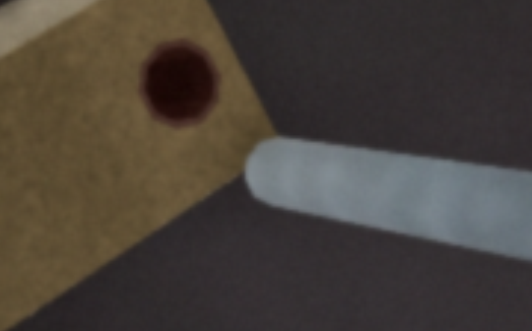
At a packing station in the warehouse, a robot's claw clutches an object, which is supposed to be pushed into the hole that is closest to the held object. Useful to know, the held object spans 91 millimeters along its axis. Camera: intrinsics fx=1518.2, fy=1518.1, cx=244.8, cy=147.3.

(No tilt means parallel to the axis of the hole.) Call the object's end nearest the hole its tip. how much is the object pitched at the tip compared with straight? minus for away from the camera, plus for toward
+3.6°
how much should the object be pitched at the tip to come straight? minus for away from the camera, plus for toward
-3.6°
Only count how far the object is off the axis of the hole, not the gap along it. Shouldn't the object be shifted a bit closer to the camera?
Yes
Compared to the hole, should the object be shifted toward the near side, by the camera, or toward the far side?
Toward the near side, 9 mm.
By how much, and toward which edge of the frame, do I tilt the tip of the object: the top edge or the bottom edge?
4.9° toward the bottom edge
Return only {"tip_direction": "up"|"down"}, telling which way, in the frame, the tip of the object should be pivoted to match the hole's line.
{"tip_direction": "down"}
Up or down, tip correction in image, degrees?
Down 4.9°
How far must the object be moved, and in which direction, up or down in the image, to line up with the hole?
8 mm up
